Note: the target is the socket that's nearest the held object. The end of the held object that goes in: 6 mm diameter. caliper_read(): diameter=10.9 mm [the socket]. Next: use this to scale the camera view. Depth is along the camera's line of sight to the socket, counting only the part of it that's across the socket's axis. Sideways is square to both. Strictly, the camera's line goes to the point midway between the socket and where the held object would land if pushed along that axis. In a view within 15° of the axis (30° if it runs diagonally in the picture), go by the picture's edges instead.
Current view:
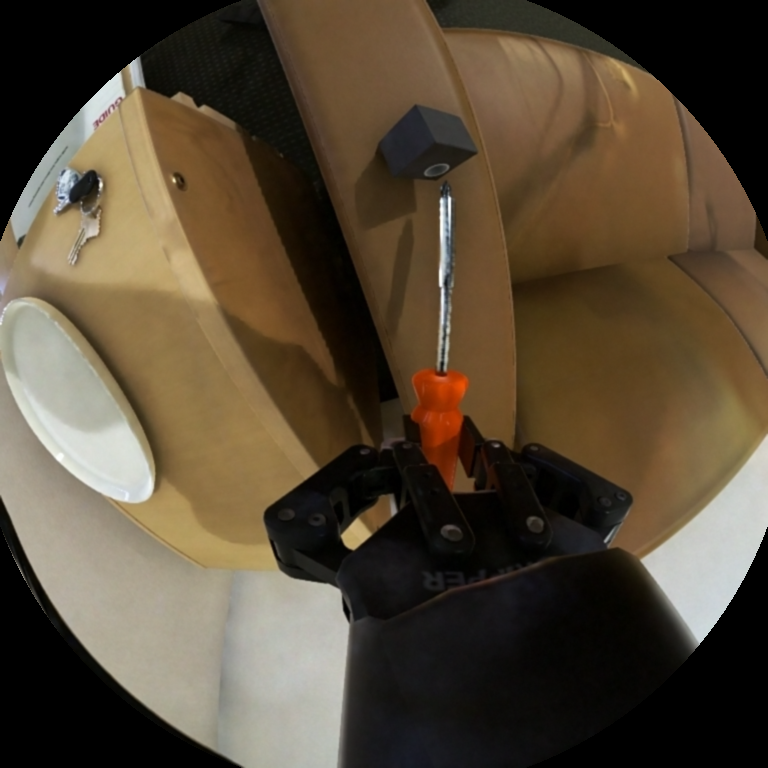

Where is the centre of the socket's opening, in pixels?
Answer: (436, 170)
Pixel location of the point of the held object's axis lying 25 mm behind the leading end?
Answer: (446, 224)
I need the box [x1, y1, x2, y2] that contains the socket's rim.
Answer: [426, 164, 447, 175]
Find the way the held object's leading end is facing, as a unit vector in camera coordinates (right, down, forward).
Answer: [0.01, -0.94, -0.33]
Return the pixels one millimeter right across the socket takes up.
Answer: 2.0
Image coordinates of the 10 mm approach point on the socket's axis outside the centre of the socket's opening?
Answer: (444, 186)
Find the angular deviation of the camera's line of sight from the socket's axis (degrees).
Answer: 66
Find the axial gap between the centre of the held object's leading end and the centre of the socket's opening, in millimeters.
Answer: 4
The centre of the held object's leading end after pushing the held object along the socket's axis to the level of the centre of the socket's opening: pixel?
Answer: (443, 173)
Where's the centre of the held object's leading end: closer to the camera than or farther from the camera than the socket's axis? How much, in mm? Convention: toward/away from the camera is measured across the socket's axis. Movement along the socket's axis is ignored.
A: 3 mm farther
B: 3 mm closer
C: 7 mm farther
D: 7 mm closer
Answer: C
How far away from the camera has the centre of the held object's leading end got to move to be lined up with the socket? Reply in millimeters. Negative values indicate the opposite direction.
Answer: -7
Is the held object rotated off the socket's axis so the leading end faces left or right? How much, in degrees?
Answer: 20° right
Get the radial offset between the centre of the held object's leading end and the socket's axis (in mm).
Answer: 8
